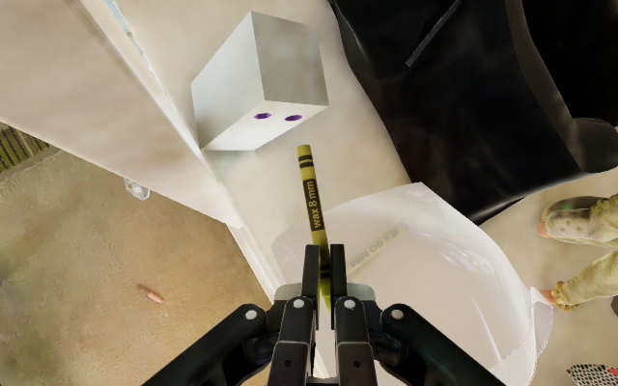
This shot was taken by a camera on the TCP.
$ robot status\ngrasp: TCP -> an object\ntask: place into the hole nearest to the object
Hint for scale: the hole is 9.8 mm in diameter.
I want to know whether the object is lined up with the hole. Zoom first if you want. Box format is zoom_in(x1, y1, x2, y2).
zoom_in(260, 100, 390, 230)
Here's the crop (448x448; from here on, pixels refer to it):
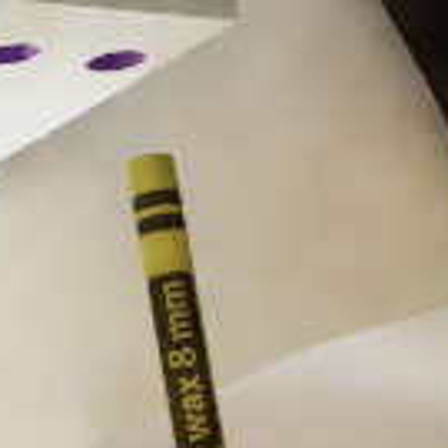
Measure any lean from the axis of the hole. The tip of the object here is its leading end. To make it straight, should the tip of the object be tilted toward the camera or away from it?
The tip should be tilted 4° toward the camera.
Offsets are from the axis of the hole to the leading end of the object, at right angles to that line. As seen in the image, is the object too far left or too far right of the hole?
Too far right
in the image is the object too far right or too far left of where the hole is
too far right
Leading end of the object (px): [149, 160]
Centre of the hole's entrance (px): [115, 61]
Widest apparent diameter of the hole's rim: 59 px
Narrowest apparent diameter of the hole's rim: 18 px
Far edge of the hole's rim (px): [117, 70]
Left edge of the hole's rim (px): [86, 66]
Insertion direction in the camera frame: [-0.16, -0.98, 0.11]
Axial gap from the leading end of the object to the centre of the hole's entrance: 16.9 mm
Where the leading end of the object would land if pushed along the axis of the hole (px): [133, 60]
